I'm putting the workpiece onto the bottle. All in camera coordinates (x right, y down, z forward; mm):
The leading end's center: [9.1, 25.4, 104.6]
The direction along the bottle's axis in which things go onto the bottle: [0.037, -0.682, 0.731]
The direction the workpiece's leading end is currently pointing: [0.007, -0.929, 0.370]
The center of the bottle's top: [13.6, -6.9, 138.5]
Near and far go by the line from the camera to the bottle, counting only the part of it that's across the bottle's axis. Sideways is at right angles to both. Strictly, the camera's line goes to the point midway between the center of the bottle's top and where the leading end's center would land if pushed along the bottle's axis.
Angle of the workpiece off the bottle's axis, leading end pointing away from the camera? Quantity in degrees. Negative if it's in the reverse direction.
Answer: -25
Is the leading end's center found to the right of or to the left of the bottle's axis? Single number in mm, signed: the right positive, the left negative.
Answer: -3
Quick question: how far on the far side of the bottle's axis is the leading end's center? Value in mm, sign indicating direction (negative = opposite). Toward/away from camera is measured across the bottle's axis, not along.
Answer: 0
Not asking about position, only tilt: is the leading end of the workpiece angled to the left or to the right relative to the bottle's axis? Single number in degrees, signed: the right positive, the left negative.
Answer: 1
